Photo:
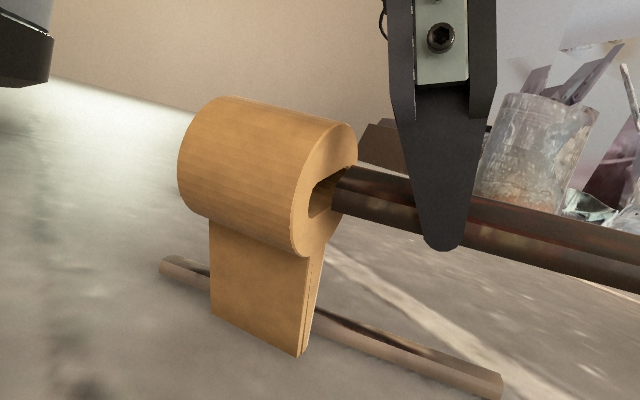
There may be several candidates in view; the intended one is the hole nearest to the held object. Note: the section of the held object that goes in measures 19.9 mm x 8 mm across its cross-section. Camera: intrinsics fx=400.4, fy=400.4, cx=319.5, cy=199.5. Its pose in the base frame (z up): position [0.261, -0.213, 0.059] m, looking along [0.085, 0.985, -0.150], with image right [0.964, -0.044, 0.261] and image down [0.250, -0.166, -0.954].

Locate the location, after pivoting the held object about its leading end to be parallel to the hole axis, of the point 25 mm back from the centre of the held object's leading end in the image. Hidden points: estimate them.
[435, 215]

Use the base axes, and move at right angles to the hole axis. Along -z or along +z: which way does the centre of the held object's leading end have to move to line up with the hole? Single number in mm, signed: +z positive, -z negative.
-2.4

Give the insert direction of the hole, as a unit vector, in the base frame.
[-0.89, 0.46, 0.00]

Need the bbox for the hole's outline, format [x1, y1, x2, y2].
[308, 167, 346, 218]

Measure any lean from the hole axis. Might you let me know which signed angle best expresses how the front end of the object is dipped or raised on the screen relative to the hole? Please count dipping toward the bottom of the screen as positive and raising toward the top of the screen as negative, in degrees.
+3°

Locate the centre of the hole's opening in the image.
[328, 192]

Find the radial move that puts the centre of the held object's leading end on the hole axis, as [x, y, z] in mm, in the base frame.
[-0.7, -1.4, -2.4]

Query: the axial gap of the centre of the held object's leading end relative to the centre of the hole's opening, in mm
2.7

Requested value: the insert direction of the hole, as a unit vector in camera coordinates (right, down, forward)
[-0.88, -0.30, 0.38]

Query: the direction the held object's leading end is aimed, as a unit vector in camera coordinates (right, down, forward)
[-0.94, -0.25, 0.22]

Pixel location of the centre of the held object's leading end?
[342, 186]

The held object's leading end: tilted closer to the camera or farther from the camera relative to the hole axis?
Closer

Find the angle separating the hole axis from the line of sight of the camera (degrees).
69

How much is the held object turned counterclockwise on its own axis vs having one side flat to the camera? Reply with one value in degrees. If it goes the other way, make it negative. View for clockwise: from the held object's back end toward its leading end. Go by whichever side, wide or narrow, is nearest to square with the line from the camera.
+23

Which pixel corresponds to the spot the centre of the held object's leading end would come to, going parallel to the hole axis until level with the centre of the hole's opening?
[333, 183]

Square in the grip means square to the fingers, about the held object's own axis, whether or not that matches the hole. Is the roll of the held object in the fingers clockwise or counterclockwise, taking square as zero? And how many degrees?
17° counterclockwise
